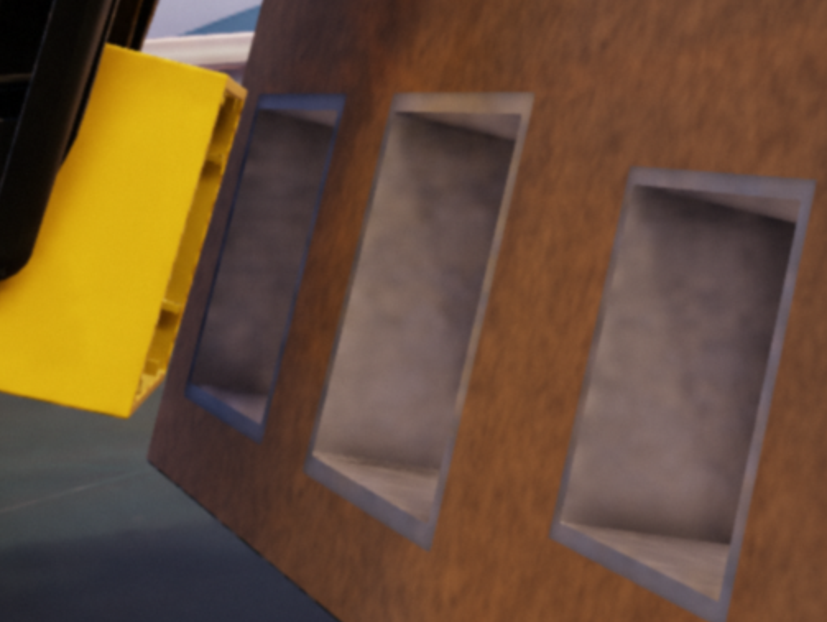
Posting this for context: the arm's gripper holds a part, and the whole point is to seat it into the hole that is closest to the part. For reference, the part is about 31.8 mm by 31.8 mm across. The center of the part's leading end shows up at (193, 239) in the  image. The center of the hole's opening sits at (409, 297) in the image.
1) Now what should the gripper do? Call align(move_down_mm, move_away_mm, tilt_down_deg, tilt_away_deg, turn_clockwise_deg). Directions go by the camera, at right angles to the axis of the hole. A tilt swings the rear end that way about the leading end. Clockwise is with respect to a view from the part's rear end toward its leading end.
align(1.5, -10.5, 3, -17, -2)
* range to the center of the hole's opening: 19.0 cm
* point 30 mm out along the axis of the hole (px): (95, 236)
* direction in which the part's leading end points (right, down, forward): [0.94, 0.27, 0.22]
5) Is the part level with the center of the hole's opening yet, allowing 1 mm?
no
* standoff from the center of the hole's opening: 19 mm
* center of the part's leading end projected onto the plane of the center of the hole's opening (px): (379, 276)
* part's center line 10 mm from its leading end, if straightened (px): (88, 219)
